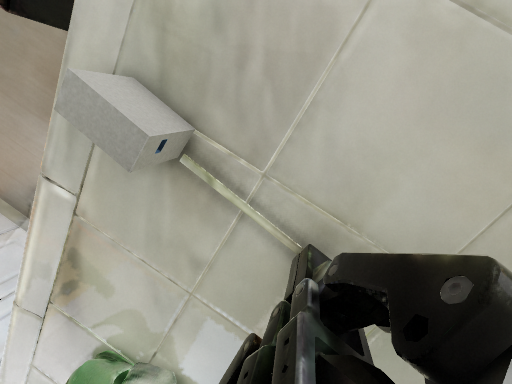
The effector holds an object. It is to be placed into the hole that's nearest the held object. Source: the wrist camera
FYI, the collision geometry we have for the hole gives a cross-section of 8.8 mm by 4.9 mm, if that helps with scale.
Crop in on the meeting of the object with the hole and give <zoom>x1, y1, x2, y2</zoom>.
<zoom>140, 110, 240, 210</zoom>
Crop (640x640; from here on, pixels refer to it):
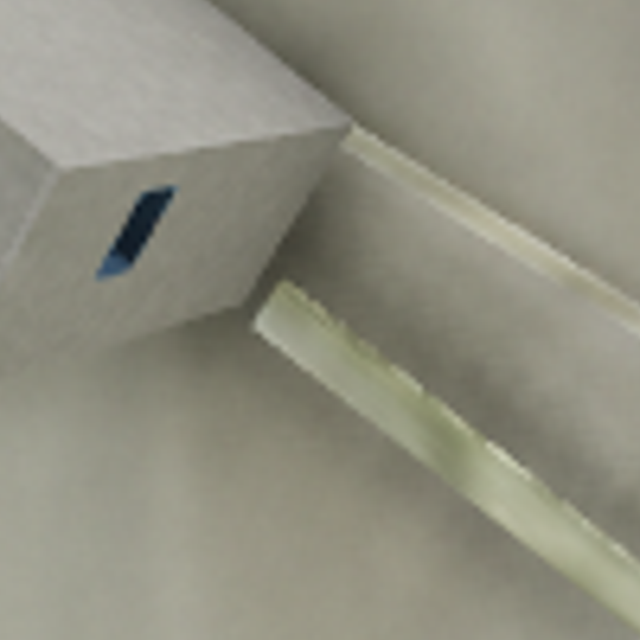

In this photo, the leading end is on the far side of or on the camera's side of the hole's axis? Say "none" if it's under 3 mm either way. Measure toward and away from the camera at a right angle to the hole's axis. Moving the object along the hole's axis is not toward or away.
Far side

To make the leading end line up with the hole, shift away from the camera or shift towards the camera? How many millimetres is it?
Towards, 8.6 mm

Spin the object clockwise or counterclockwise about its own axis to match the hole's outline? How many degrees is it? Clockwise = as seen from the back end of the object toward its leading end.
Unclear from this view: probably between 38 deg clockwise and 12 deg counterclockwise. A closer look or another angle would help.

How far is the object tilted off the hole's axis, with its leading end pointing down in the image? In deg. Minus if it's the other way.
1

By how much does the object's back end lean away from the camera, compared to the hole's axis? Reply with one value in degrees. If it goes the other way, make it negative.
2

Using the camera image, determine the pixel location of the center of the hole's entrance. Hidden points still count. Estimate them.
(136, 232)

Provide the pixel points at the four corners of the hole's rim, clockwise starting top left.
(142, 193), (177, 187), (130, 269), (94, 279)

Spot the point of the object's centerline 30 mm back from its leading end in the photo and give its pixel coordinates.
(541, 520)

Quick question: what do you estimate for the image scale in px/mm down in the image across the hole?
12.4

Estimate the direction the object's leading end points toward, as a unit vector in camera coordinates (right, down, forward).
[-0.78, -0.62, -0.02]

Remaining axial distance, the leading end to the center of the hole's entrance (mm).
9.2 mm

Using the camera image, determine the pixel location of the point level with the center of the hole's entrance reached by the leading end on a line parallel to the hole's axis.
(187, 235)

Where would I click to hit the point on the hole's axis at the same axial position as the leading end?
(222, 305)

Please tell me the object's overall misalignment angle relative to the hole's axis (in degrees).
3 deg
